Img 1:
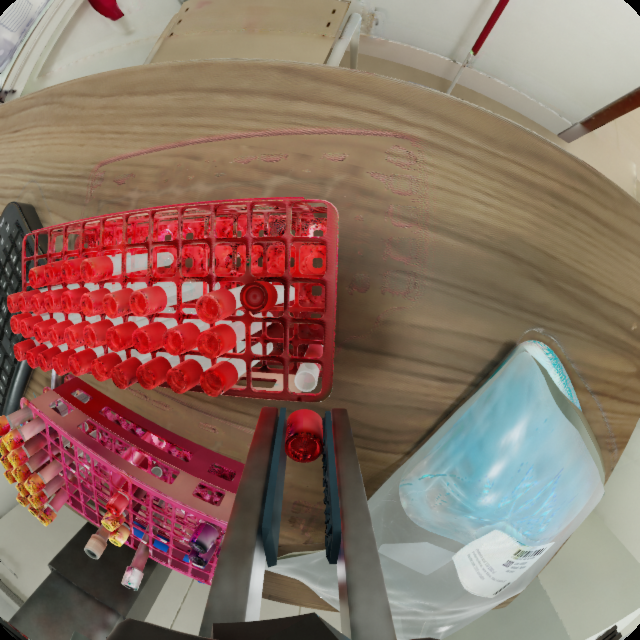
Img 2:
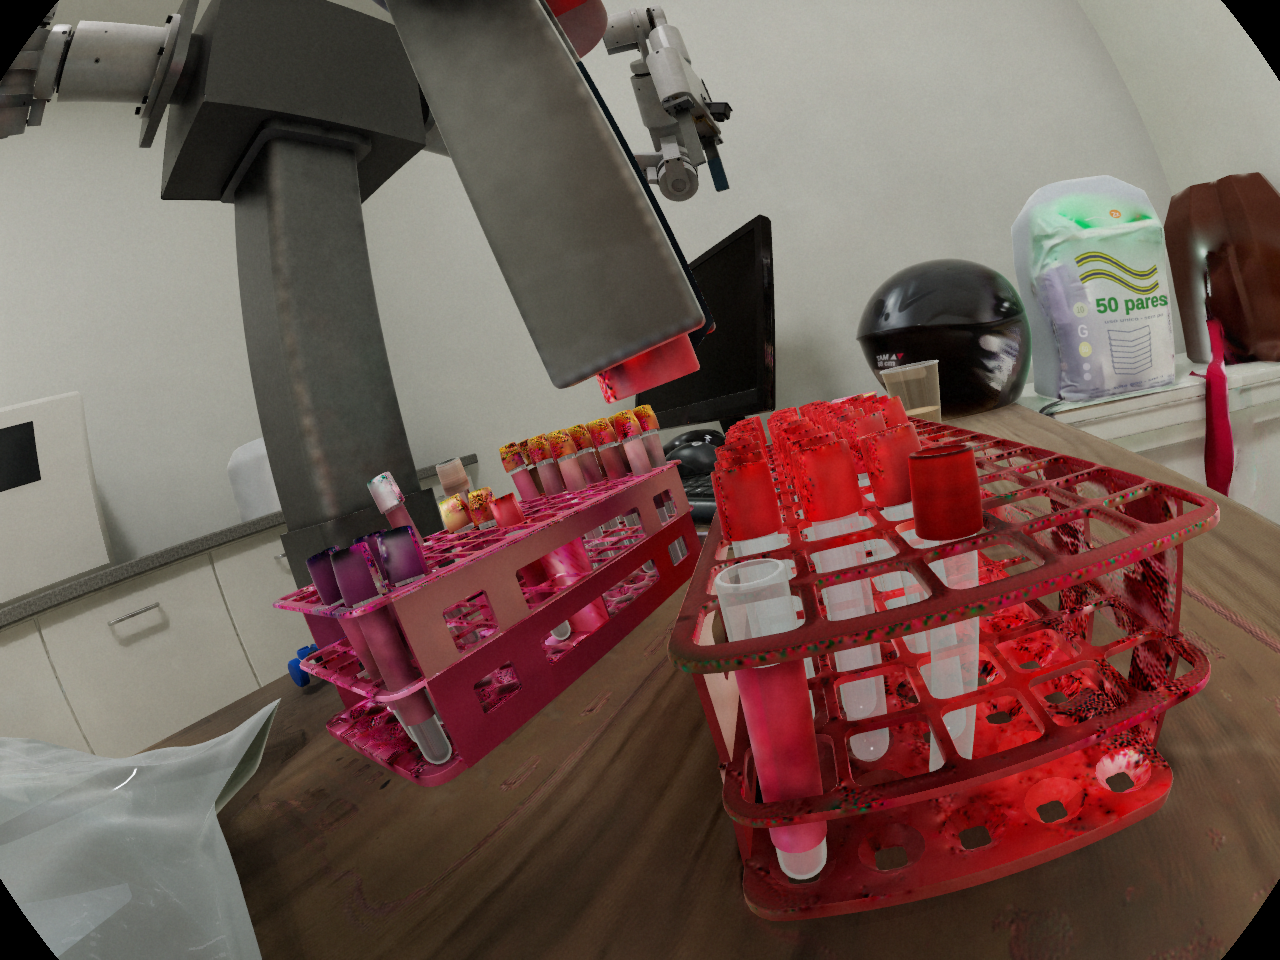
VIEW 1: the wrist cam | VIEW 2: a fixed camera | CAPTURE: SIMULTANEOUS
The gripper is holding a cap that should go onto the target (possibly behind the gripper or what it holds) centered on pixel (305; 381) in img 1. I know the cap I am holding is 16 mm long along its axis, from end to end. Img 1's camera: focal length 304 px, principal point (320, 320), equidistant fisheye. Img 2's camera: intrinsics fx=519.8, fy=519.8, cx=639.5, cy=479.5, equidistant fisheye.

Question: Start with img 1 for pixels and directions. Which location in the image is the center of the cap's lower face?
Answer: (304, 424)
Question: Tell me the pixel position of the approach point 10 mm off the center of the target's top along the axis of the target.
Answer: (303, 389)
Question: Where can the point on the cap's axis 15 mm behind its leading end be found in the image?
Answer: (303, 447)
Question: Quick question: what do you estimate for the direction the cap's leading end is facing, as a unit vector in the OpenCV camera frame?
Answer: [-0.02, -0.24, 0.97]
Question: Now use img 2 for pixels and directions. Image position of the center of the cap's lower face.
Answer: (653, 386)
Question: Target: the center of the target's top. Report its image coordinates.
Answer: (749, 571)
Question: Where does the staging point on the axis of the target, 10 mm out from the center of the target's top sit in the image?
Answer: (735, 510)
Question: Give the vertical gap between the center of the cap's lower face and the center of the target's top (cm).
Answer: 3.1 cm
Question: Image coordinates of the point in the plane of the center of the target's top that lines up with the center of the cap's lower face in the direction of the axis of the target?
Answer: (705, 586)
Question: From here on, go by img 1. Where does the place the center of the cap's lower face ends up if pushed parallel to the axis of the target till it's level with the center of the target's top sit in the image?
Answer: (311, 394)
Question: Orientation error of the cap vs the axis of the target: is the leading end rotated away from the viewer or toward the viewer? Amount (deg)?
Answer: Toward, 4 deg
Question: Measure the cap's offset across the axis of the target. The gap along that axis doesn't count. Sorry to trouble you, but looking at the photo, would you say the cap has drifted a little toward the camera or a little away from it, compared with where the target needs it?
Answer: away
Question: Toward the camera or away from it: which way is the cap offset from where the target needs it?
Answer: Away
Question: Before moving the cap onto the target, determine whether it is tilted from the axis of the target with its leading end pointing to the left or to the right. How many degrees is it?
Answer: Left, 6 deg
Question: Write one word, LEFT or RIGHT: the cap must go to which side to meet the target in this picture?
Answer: LEFT
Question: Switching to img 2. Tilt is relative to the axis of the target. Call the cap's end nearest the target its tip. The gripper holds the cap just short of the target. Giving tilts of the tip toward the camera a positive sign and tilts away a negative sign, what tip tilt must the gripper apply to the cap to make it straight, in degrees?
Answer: +4°
